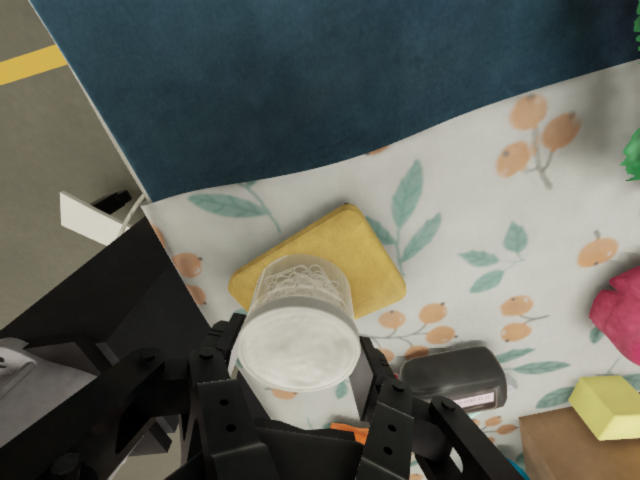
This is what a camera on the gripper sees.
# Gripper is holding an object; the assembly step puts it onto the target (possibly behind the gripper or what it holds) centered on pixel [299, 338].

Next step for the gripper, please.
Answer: It's lined up and straight, so guide it straight on.
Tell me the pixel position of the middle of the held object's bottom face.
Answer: [299, 341]
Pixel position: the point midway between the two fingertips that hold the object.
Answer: [298, 343]
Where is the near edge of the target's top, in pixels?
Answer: [303, 295]
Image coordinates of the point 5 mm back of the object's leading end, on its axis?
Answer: [299, 349]
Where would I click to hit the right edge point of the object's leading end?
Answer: [358, 345]
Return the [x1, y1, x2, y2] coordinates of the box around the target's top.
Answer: [244, 295, 354, 373]
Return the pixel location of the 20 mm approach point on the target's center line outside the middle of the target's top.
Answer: [297, 371]
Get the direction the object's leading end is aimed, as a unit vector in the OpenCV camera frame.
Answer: [0.01, -0.49, 0.87]
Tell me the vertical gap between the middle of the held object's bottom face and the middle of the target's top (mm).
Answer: 2.6
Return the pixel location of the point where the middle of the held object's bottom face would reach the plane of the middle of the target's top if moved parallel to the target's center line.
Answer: [300, 338]
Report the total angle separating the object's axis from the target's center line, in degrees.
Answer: 0.4
